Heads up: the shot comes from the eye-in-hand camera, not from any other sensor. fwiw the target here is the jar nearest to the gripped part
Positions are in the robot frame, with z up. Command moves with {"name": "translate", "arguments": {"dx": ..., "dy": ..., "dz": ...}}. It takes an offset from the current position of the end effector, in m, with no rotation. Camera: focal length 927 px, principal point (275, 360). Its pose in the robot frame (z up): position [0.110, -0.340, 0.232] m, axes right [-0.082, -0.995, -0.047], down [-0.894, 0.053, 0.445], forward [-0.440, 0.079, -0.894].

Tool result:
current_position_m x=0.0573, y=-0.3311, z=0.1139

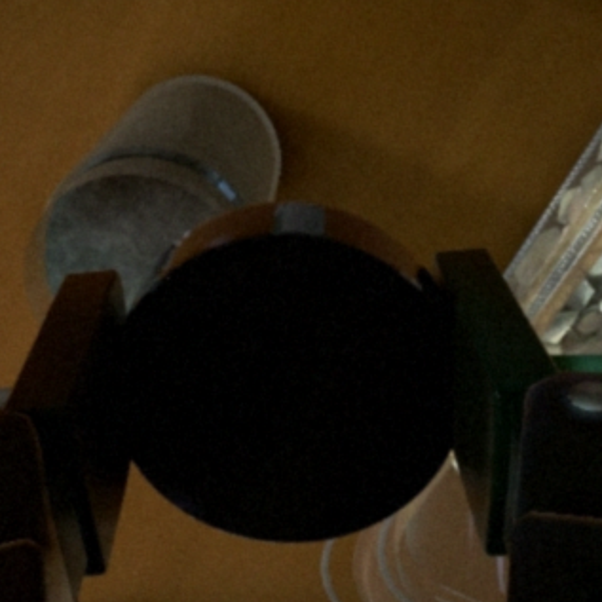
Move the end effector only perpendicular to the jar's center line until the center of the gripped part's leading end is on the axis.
{"name": "translate", "arguments": {"dx": -0.0013, "dy": 0.0275, "dz": 0.0000}}
